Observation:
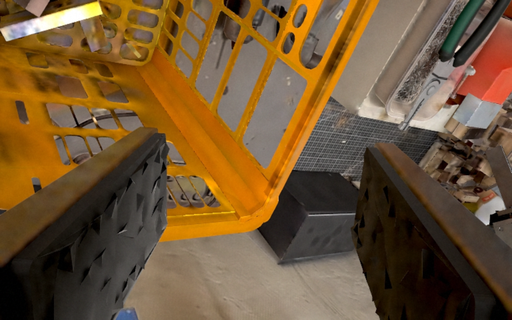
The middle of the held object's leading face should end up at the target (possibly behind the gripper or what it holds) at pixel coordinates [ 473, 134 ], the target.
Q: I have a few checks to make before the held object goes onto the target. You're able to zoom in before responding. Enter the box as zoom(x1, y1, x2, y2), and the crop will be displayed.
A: zoom(412, 100, 512, 200)
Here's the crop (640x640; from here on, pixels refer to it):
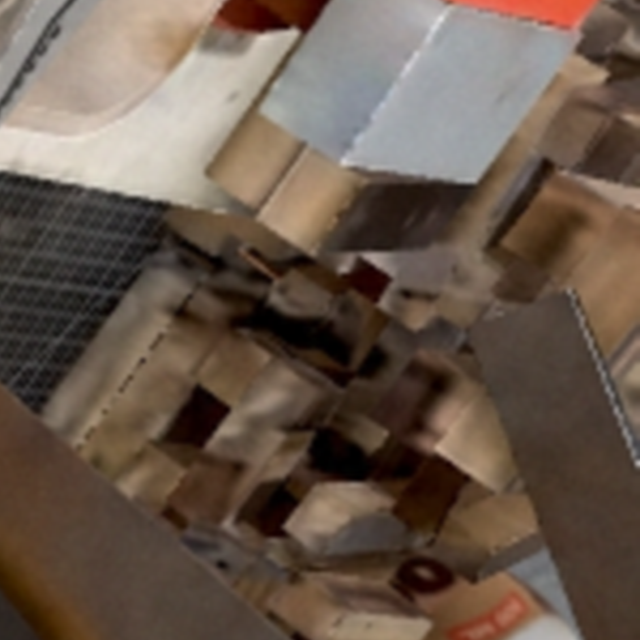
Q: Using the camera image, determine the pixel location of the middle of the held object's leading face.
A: (509, 303)
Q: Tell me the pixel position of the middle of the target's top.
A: (396, 219)
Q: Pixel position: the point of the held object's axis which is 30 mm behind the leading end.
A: (621, 376)
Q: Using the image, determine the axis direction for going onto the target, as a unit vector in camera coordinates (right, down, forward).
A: [-0.50, -0.58, 0.64]
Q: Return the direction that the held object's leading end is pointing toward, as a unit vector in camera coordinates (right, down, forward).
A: [-0.51, -0.58, 0.63]
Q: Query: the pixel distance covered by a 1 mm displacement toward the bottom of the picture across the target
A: 4.3
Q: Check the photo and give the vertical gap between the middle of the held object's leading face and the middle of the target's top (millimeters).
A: 35 mm
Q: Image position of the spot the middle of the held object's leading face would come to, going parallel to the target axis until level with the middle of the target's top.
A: (388, 224)
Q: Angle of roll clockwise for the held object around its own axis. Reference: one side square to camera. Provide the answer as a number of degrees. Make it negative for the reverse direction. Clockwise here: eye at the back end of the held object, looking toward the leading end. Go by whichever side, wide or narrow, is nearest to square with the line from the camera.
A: -9
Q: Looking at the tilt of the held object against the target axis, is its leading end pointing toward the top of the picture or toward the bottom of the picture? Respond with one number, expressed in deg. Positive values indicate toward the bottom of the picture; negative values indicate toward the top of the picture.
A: 0
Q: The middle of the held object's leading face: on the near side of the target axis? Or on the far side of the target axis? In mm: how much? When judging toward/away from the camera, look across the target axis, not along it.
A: Can't tell exactly from this view: probably between 6 mm to the near side and 6 mm to the far side. I'd look again from closer, or from another side.
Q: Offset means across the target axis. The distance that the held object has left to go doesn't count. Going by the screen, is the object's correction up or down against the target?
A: The correction is up on the screen.
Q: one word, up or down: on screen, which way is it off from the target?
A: down
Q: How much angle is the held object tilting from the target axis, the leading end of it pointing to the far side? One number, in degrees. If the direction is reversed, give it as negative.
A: -1
